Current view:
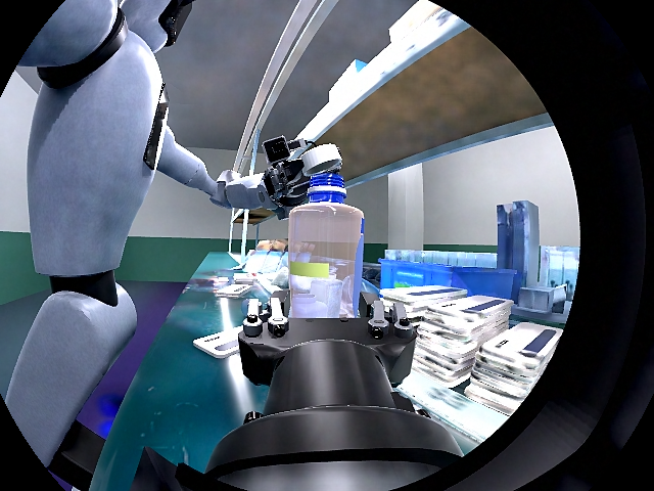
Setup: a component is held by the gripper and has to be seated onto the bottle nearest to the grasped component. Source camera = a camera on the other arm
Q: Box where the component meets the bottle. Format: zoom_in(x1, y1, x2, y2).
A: zoom_in(260, 100, 370, 210)
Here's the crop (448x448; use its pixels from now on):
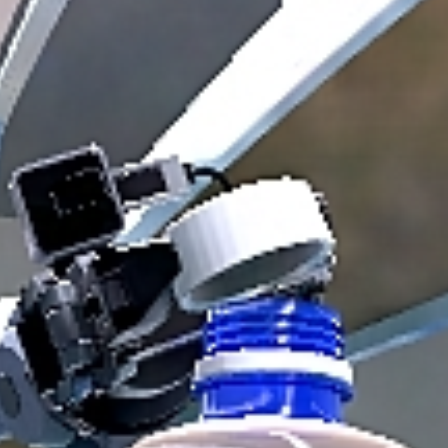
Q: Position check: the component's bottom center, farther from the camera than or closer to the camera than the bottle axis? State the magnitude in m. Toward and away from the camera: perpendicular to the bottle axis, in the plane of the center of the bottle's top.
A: Hard to tell from this view: probably between 0.0080 m closer and 0.0070 m farther. A closer look or another angle would help.
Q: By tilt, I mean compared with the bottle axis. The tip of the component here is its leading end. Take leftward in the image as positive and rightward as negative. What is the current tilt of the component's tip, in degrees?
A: -24°
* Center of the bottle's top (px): [274, 316]
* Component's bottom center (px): [257, 276]
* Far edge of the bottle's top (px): [273, 333]
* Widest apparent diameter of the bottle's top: 134 px
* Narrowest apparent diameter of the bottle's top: 36 px
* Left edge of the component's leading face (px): [180, 307]
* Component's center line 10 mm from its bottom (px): [241, 236]
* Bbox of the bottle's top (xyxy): [207, 297, 341, 333]
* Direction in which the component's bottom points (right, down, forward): [0.38, 0.92, 0.07]
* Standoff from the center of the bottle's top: 0.0081 m
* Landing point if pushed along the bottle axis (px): [256, 311]
